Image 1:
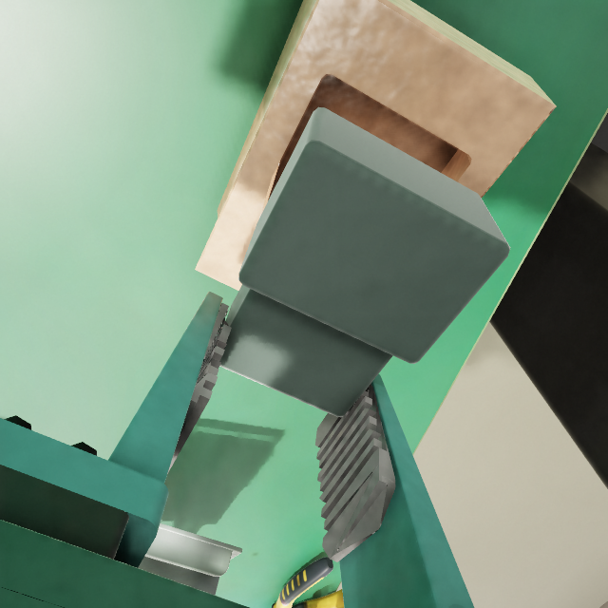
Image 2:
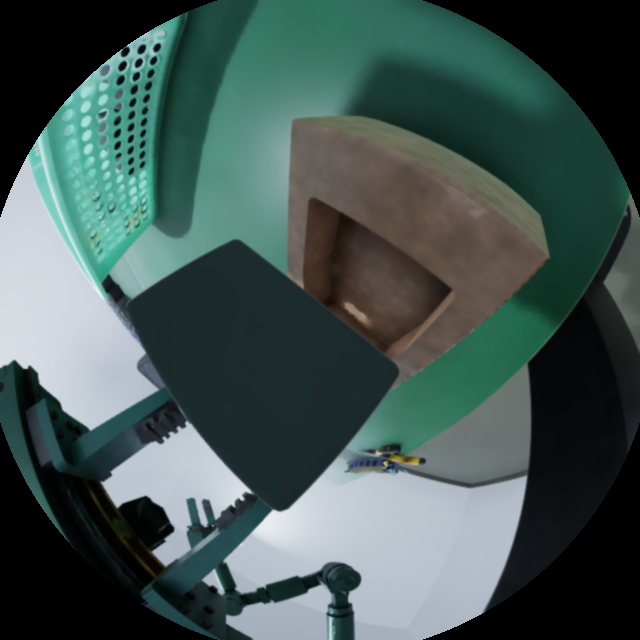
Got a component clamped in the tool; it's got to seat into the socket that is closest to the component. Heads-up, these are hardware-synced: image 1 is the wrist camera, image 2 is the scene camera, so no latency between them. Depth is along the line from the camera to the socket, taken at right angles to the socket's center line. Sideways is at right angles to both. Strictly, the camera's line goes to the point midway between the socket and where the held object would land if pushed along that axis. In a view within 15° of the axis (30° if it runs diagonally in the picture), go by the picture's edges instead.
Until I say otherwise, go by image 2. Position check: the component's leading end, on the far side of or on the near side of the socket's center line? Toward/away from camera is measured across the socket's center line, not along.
Near side

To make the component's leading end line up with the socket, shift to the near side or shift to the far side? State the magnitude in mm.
Far side, 0.7 mm

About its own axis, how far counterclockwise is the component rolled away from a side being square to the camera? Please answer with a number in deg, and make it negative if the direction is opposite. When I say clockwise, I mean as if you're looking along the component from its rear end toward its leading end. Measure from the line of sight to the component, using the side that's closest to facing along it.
15

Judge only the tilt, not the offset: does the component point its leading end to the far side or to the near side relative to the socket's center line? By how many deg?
Far side, 6°

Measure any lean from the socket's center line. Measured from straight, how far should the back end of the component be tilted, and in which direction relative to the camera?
6°, away from the camera

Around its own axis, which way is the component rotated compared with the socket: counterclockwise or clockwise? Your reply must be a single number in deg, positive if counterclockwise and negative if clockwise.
0

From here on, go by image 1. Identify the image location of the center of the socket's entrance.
[344, 207]

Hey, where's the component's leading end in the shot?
[339, 252]

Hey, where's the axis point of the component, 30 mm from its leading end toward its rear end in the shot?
[337, 315]

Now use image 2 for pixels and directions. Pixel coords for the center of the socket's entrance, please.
[351, 306]

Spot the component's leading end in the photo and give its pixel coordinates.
[294, 358]

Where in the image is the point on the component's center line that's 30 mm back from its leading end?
[216, 426]

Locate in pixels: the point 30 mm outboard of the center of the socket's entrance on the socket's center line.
[288, 363]

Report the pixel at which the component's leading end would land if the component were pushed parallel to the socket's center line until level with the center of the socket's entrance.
[352, 306]

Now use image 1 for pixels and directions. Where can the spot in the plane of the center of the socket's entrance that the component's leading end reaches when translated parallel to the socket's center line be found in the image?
[346, 206]
